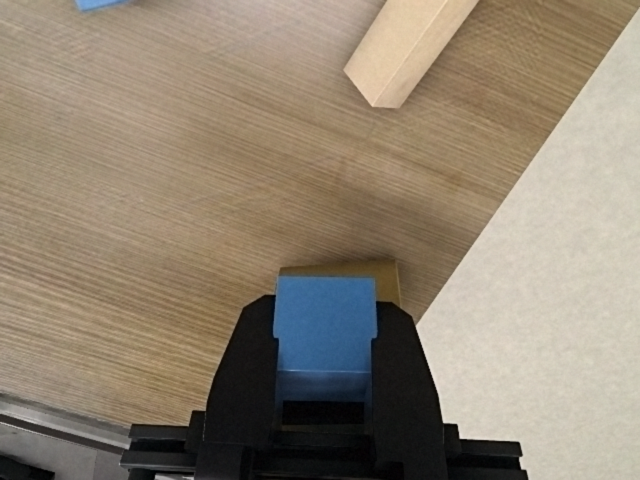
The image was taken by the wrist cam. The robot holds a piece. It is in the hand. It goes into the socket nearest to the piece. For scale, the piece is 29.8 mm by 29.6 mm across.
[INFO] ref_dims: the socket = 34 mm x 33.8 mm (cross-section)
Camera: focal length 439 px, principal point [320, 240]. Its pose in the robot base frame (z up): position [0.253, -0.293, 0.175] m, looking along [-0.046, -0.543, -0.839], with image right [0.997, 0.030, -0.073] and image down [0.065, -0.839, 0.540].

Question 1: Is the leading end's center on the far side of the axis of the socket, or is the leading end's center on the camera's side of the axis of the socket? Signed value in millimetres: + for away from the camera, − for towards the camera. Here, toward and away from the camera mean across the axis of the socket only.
-1.1

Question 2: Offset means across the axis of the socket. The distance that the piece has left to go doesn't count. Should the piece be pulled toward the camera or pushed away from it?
pushed

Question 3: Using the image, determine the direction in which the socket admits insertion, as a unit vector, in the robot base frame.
[0.18, -0.98, 0.00]

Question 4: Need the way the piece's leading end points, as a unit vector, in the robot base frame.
[0.00, -0.92, -0.39]

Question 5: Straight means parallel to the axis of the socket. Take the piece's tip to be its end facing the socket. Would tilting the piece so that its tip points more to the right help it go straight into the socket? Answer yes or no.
yes

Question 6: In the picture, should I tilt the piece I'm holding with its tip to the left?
No

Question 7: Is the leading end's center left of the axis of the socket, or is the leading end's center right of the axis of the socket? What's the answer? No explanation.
Right

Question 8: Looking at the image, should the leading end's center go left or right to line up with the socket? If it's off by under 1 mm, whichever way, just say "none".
Left

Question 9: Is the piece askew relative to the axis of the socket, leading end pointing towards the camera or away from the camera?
Away

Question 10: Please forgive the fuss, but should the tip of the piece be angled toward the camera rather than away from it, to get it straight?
Yes

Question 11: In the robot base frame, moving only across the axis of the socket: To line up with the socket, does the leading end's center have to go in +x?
No

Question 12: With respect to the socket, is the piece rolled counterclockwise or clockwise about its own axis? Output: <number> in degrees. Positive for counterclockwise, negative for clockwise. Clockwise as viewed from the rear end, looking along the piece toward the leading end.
+1.8

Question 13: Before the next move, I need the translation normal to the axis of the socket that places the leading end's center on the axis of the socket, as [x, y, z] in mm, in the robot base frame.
[-3.6, -0.6, -0.2]

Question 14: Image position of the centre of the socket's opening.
[318, 376]

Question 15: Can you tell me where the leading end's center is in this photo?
[324, 357]

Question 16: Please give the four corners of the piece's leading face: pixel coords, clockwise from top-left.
[284, 316], [366, 318], [369, 402], [278, 400]

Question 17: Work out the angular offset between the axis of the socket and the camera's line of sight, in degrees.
41.4°

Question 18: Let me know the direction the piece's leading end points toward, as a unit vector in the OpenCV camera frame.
[0.00, 0.57, 0.82]

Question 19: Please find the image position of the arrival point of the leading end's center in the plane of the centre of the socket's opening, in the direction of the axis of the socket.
[328, 376]
